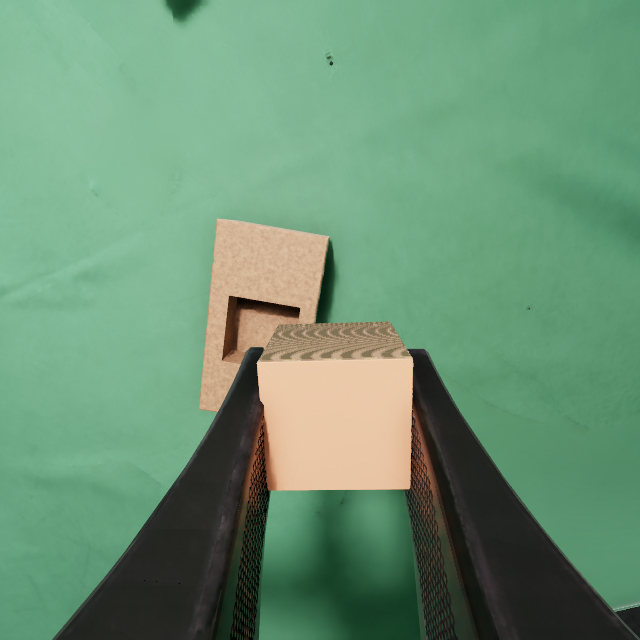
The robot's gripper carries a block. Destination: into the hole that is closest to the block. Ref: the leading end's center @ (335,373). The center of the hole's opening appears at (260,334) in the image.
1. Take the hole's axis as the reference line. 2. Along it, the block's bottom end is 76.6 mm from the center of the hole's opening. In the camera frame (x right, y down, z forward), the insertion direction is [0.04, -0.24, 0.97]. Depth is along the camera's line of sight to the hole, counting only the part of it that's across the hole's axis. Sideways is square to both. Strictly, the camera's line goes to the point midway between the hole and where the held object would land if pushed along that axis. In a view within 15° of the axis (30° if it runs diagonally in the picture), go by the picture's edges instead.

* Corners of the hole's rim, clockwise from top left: (228,295), (300,307), (290,372), (221,360)
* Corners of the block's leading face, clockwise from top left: (277,324), (390,320), (390,419), (284,421)
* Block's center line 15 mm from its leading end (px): (335,397)
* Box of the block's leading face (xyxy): [277, 320, 390, 421]
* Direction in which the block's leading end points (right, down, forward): [0.04, -0.24, 0.97]
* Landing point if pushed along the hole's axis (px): (335,313)
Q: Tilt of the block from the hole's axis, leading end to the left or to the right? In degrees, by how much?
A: Left, 1°
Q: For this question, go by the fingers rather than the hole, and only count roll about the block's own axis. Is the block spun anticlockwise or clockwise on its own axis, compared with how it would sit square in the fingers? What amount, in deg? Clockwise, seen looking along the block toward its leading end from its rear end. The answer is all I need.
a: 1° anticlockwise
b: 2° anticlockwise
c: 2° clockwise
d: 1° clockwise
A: b
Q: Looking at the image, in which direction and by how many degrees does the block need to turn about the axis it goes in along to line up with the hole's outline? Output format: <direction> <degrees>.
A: clockwise 12
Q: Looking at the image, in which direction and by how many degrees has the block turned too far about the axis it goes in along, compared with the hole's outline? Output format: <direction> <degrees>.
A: counterclockwise 12
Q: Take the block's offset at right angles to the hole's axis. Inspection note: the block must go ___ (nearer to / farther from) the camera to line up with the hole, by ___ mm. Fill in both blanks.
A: Farther from, 24.6 mm
